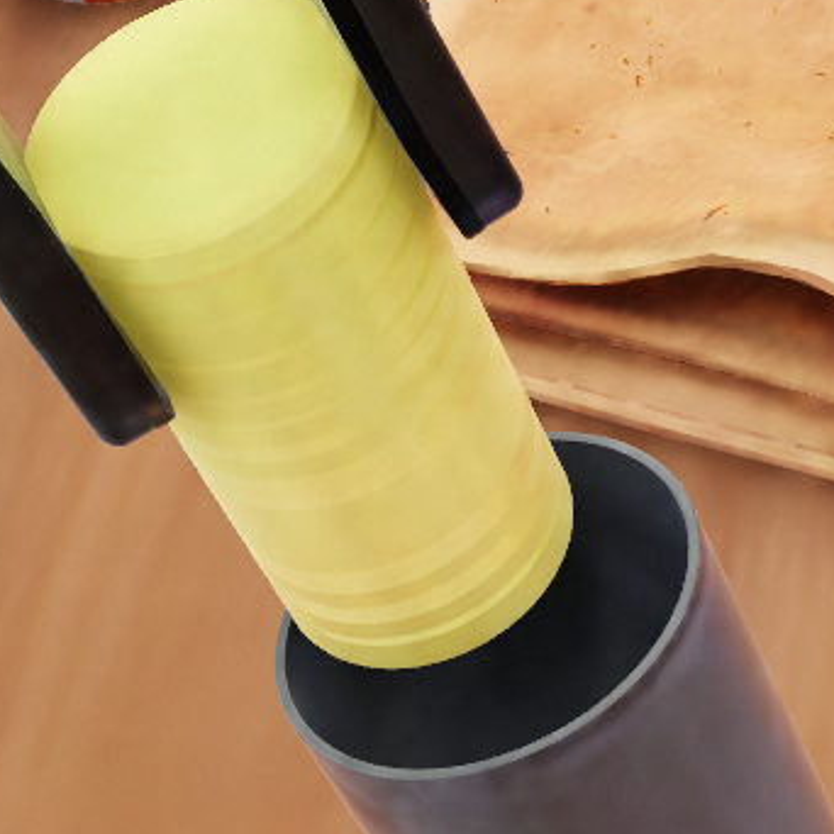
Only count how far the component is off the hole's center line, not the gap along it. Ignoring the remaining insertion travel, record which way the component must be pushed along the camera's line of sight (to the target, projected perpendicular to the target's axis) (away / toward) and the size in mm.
Toward, 5.6 mm

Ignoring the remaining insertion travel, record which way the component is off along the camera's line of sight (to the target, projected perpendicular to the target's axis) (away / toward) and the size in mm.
Away, 5.6 mm

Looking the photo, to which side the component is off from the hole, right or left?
Left

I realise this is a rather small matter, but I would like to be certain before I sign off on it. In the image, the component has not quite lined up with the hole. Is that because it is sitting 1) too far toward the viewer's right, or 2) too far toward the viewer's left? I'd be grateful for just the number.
2

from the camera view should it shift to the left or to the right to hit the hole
to the right

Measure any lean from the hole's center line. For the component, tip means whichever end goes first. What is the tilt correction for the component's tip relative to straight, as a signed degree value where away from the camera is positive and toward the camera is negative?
-8°

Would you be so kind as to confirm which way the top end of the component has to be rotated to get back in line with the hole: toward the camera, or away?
Away
